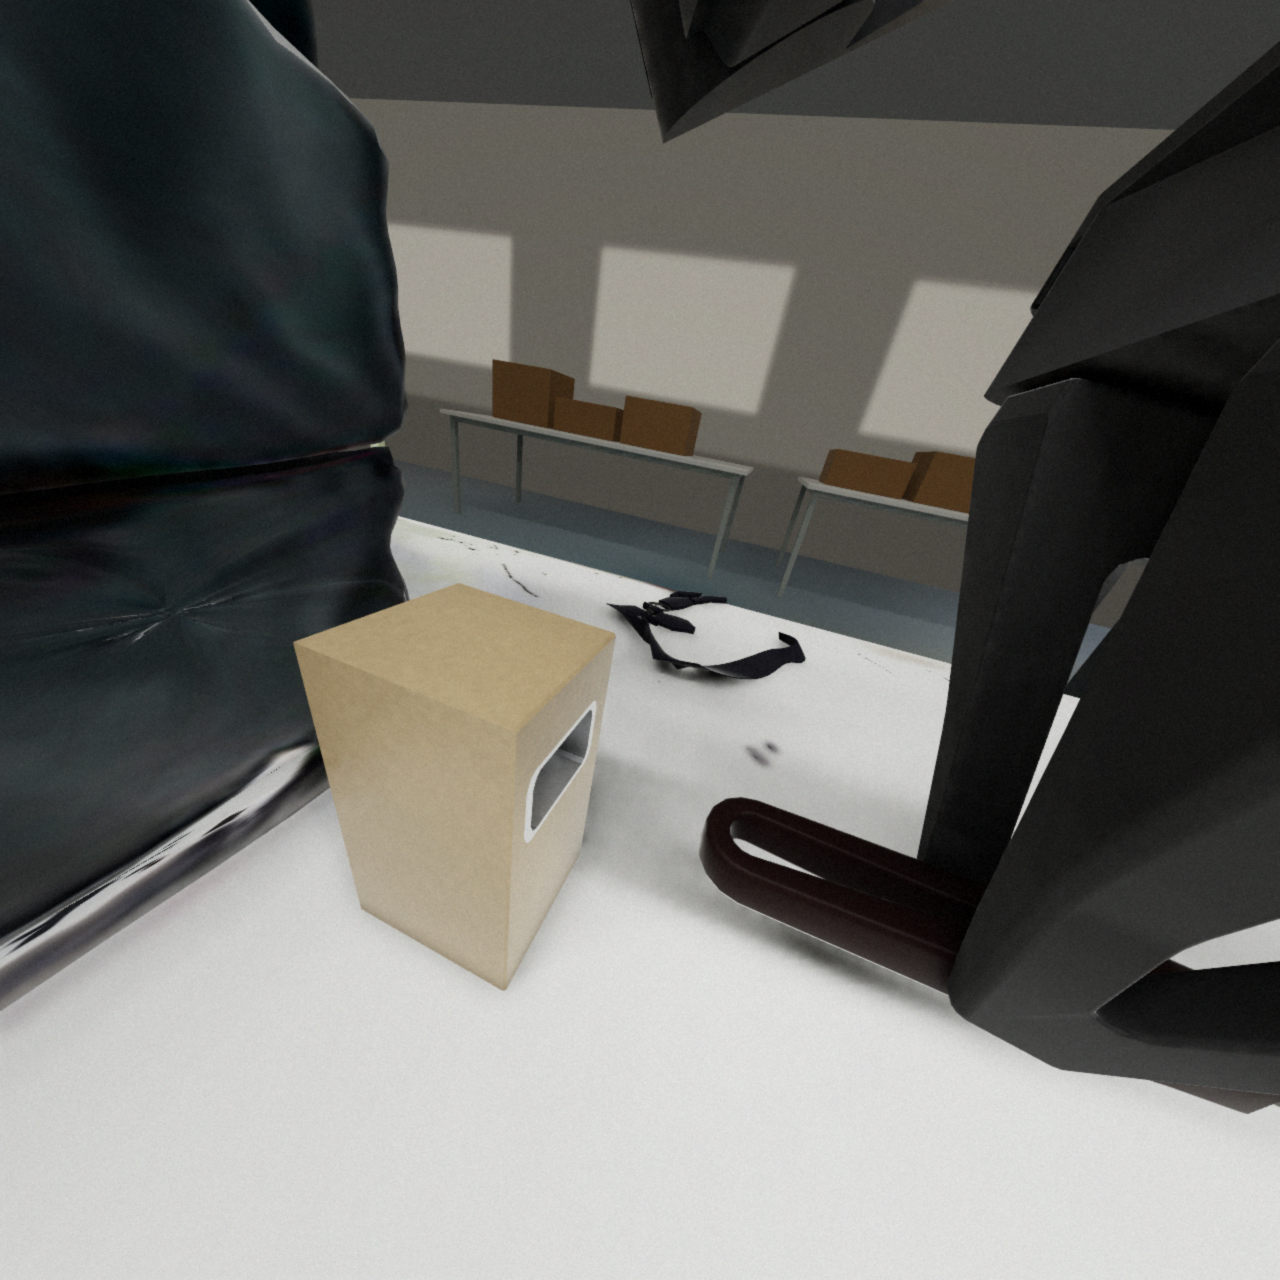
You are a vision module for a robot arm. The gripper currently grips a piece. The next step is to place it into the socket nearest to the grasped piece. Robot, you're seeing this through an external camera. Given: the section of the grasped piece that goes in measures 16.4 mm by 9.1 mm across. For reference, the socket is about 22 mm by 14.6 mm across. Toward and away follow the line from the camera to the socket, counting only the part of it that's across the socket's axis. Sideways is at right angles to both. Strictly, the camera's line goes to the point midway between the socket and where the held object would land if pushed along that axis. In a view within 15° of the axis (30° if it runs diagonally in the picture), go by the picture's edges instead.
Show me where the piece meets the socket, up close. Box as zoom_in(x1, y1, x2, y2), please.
zoom_in(290, 500, 990, 1200)
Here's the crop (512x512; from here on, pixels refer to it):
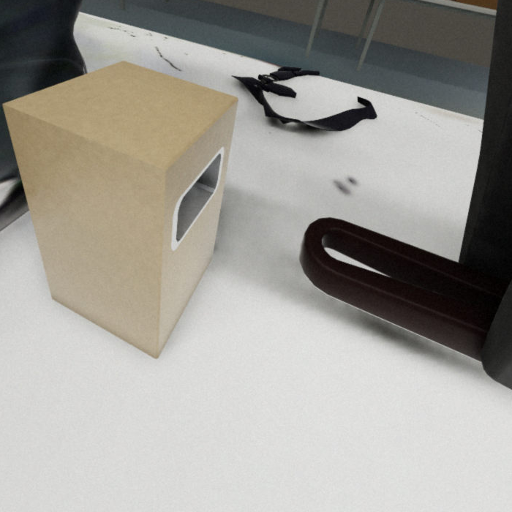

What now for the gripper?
It's lined up and straight, so guide it straight in.

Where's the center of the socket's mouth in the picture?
(200, 194)

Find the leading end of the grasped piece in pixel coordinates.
(301, 241)

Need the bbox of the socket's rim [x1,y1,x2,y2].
[175, 149, 222, 246]

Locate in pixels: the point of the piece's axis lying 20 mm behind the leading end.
(386, 275)

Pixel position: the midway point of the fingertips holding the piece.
(499, 335)

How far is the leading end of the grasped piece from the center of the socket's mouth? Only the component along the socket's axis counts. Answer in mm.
27.7 mm

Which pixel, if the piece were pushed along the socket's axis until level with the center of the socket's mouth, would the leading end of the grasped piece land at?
(200, 198)
